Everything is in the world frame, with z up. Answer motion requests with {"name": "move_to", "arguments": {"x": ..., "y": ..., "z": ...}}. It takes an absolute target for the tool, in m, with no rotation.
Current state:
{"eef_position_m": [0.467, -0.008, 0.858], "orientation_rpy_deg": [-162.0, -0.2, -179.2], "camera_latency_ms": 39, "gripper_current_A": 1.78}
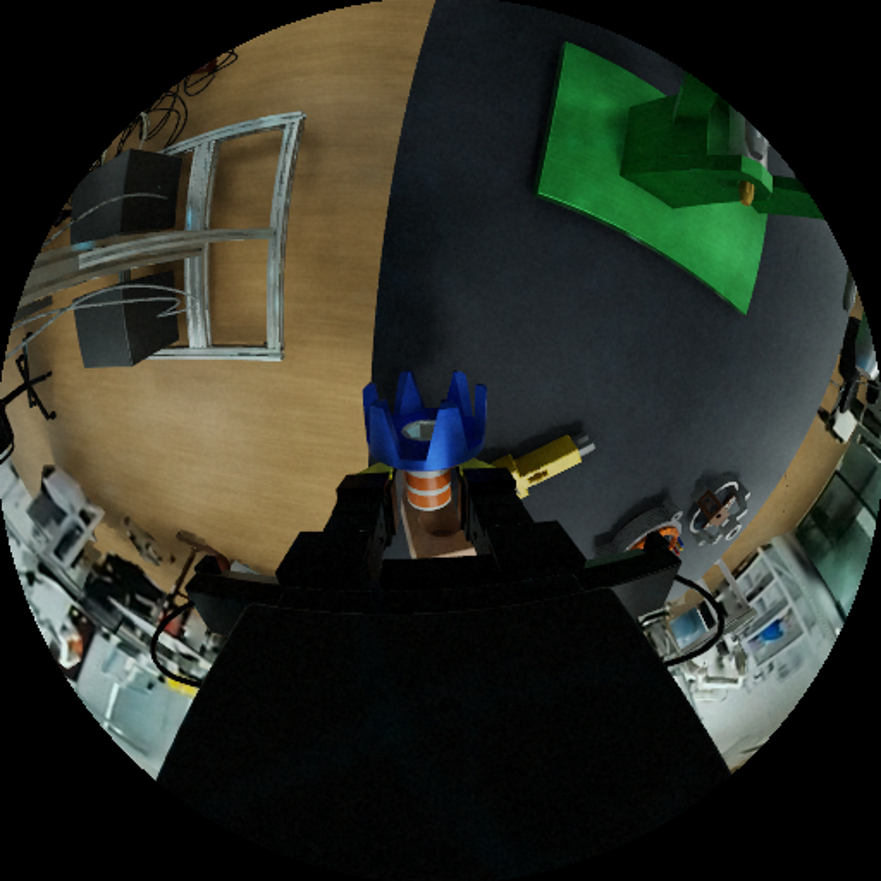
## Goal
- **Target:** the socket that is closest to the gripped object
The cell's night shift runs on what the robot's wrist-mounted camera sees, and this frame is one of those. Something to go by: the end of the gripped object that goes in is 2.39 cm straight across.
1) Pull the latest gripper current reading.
1.78 A
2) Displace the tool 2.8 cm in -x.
{"name": "move_to", "arguments": {"x": 0.439, "y": -0.008, "z": 0.858}}
